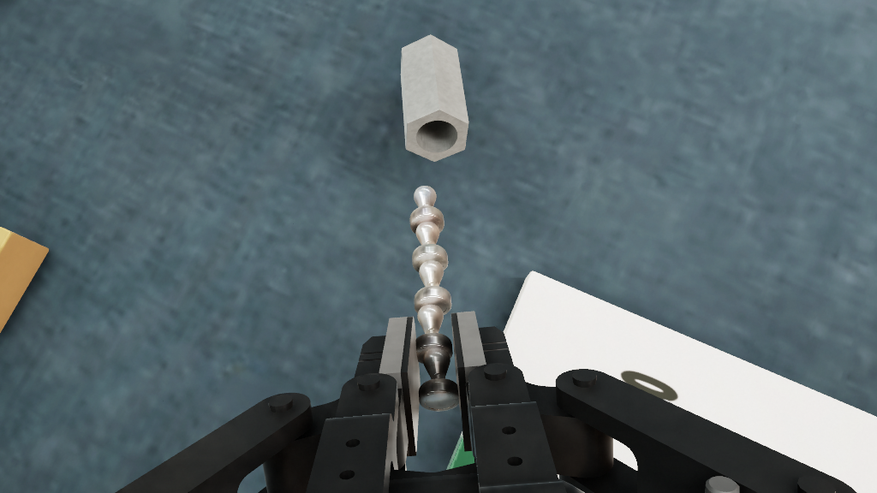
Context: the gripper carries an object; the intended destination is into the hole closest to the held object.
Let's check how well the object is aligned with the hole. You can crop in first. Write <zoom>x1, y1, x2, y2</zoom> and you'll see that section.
<zoom>320, 70, 580, 330</zoom>
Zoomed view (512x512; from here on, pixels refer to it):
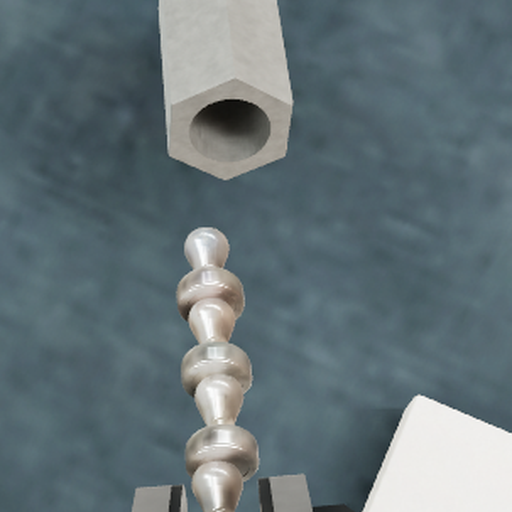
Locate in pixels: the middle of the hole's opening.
[230, 131]
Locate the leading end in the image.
[205, 237]
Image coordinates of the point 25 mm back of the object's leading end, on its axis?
[213, 349]
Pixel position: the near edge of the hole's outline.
[227, 99]
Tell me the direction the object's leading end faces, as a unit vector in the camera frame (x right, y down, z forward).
[-0.06, -0.78, 0.63]
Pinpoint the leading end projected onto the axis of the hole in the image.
[241, 234]
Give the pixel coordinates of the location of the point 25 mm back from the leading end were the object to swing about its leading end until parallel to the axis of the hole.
[215, 350]
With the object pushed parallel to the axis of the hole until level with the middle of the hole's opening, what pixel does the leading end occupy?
[196, 134]
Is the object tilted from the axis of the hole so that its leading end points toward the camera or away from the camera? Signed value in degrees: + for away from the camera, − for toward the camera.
0
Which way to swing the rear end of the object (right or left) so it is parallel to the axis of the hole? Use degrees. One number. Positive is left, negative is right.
-1
